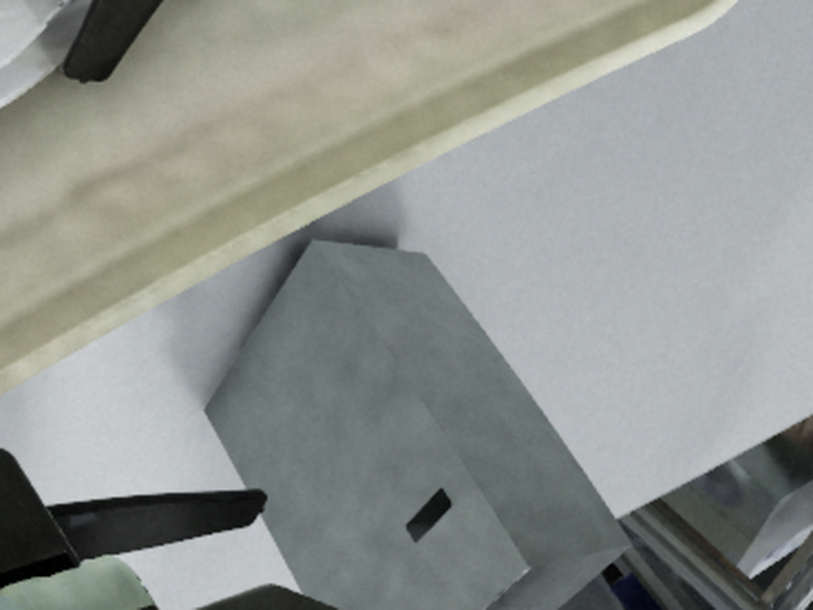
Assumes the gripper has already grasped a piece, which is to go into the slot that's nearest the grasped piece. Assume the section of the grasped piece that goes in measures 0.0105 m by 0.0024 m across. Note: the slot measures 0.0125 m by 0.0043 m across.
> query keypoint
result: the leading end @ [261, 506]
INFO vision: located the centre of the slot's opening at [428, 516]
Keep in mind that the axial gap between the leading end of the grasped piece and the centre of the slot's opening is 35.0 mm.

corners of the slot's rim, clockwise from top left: [441, 486], [453, 505], [415, 544], [404, 526]
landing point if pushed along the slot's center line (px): [402, 491]

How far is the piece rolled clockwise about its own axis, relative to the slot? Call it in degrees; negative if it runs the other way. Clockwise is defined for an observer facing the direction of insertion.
-6

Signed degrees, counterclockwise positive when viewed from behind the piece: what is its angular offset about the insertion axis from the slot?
+6

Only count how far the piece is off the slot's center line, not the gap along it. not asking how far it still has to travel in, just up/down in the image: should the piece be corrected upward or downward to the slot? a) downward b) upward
a
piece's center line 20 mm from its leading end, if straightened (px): [162, 517]
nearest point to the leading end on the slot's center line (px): [287, 535]

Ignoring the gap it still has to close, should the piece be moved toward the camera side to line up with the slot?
Yes

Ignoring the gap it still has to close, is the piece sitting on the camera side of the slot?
No
